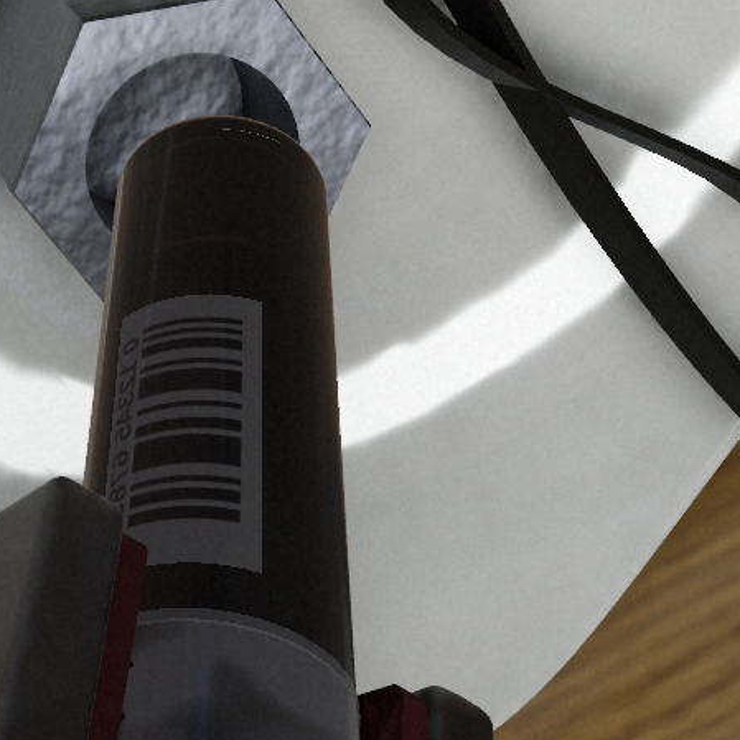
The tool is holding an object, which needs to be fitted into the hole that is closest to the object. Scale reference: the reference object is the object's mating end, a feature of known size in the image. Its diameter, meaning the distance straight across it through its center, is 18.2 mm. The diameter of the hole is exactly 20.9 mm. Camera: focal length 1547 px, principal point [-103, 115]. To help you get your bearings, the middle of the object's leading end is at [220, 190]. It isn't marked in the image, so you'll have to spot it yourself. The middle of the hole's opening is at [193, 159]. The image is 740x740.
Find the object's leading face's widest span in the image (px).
208
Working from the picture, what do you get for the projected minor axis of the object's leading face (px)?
155
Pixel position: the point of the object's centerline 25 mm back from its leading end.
[214, 402]
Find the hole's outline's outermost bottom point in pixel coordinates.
[187, 262]
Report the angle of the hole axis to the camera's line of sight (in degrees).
23
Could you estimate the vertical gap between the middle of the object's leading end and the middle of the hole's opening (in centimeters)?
1.10
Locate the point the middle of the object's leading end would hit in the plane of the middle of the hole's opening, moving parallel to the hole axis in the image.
[186, 155]
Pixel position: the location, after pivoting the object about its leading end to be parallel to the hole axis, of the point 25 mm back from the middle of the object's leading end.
[321, 294]
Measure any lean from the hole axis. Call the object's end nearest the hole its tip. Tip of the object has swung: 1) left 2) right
2
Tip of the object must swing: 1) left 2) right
1
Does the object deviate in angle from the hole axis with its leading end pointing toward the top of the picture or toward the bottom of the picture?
up
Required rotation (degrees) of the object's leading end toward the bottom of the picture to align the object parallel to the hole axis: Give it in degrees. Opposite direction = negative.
23
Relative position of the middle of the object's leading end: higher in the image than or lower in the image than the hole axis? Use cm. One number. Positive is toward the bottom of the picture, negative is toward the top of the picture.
-0.05
